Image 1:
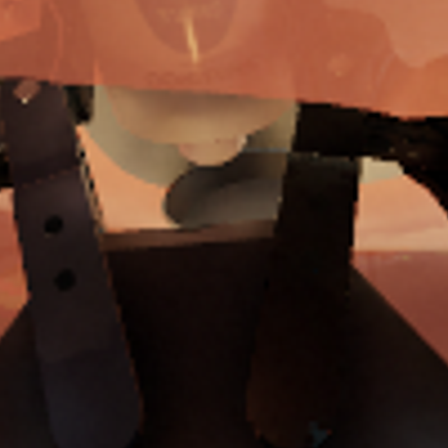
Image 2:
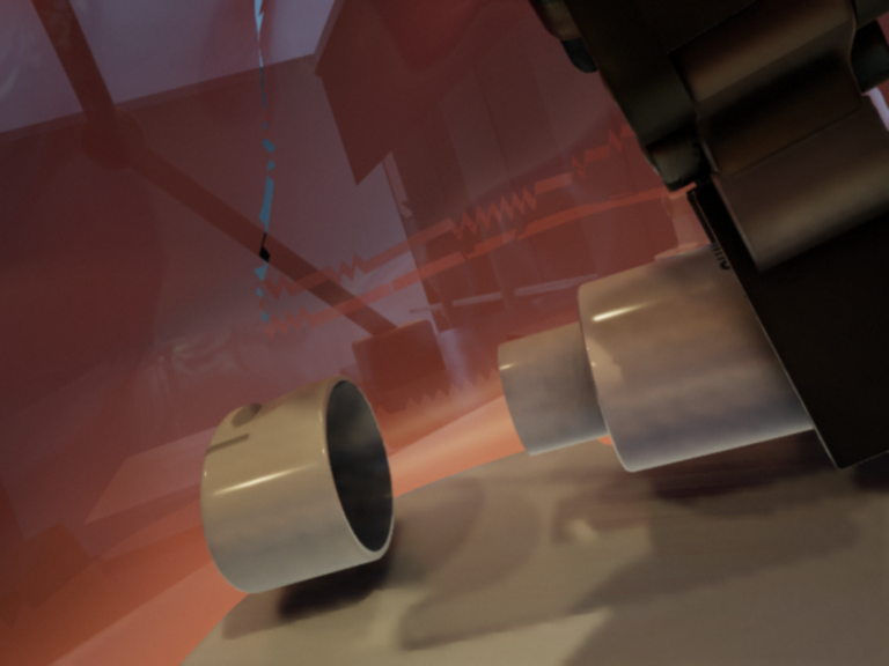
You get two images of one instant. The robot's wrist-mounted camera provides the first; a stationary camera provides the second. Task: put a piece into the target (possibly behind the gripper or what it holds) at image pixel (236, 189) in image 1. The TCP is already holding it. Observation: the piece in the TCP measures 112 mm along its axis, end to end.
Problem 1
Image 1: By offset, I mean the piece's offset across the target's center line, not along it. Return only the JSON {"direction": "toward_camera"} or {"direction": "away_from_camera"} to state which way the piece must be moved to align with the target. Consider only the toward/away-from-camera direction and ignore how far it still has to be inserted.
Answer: {"direction": "away_from_camera"}

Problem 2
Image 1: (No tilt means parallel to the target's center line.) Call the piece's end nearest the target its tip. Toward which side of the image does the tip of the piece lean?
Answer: Left

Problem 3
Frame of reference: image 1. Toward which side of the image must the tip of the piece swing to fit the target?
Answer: Right

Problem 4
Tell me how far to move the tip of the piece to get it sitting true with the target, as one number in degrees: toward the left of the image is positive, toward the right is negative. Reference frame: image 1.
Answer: -9°

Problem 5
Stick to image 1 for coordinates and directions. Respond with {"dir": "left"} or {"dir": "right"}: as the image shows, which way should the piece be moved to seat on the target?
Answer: {"dir": "right"}

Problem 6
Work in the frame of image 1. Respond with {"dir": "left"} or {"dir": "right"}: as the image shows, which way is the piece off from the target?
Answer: {"dir": "left"}
